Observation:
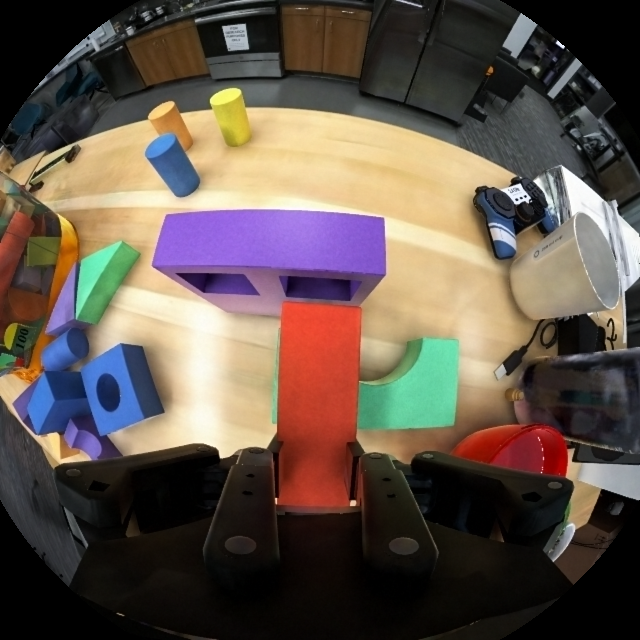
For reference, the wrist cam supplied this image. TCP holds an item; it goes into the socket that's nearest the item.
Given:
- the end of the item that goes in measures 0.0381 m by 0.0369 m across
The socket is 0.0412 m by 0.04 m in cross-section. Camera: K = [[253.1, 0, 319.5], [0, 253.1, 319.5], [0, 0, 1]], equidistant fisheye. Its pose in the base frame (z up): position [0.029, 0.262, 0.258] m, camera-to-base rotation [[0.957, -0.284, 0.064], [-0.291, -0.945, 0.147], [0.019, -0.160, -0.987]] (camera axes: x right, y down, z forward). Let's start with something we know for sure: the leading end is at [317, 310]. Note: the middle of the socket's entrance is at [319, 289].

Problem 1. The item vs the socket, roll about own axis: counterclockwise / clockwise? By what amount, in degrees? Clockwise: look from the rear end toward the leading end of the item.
6° clockwise
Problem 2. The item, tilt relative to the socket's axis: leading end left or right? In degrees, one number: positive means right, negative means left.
-1
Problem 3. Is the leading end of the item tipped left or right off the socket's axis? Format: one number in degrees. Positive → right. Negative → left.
-1
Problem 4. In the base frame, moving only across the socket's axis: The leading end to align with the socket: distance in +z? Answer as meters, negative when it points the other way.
-0.0031
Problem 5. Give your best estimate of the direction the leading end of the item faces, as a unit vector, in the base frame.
[0.34, 0.94, 0.02]
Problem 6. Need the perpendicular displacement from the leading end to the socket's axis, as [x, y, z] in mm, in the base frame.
[0.1, 0.0, -3.1]
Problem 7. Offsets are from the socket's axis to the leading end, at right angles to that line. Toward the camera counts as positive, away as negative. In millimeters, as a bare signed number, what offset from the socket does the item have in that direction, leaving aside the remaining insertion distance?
3.1
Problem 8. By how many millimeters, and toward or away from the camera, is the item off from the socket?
3.1 mm toward the camera.
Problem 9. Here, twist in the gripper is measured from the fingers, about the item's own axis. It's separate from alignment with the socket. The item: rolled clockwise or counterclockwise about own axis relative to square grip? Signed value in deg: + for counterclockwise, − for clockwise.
-6
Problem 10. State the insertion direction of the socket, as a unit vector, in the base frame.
[0.35, 0.94, 0.00]
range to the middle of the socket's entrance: 13.7 cm
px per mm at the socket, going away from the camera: 0.5
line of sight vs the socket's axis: 74°
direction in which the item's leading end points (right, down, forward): [0.05, -0.99, 0.14]
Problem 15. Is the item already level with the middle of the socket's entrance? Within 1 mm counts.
no
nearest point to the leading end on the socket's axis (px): [317, 311]
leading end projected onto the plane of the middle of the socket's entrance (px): [319, 288]
